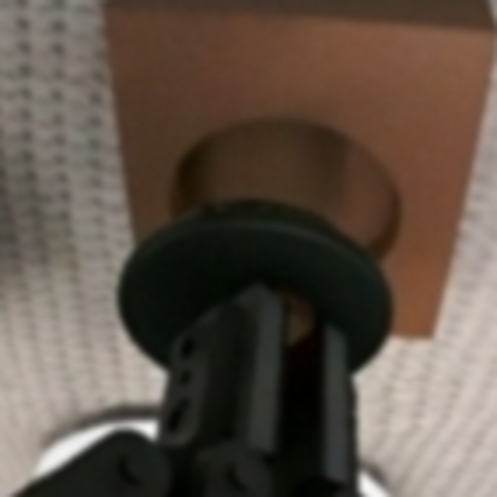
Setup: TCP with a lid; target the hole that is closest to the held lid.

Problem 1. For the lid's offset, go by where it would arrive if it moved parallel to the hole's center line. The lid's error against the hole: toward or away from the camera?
Toward
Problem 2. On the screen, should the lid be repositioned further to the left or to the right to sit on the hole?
It should be repositioned further to the right.
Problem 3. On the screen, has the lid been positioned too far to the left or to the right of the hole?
It has been positioned too far to the left.
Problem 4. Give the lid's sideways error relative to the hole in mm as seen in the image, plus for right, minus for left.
-4 mm
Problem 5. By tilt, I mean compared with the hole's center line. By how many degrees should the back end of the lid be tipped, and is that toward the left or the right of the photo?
3°, toward the left.
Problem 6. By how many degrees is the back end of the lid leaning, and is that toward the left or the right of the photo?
3°, toward the right.
